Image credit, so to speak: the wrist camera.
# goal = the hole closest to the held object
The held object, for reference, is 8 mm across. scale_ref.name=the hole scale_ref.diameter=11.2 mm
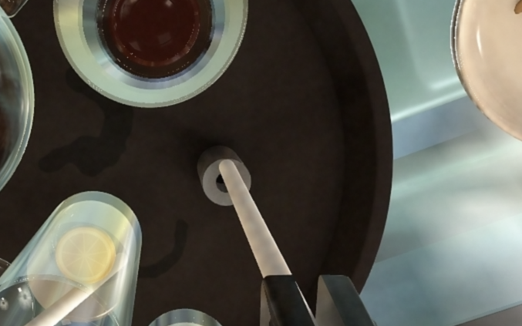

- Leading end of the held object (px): (226, 166)
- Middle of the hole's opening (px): (226, 182)
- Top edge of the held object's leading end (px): (227, 159)
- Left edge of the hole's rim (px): (215, 182)
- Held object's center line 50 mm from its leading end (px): (238, 192)
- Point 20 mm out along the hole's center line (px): (230, 189)
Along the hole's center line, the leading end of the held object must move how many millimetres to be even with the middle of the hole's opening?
Can't tell exactly from nearly end-on: about 0 to 13 mm. A look from the side would help.
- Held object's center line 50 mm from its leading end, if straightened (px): (237, 186)
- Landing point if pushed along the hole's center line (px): (225, 164)
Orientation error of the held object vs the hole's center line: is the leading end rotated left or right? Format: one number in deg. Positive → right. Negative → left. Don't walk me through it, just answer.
-0.5
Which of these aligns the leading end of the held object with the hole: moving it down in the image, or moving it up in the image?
Down
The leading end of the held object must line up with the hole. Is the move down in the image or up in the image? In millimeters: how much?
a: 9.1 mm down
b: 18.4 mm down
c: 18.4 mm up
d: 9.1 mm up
a
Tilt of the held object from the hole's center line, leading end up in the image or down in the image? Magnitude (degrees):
Up, 3.2°
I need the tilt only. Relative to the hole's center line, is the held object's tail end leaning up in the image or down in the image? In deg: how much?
Down, 3.2°
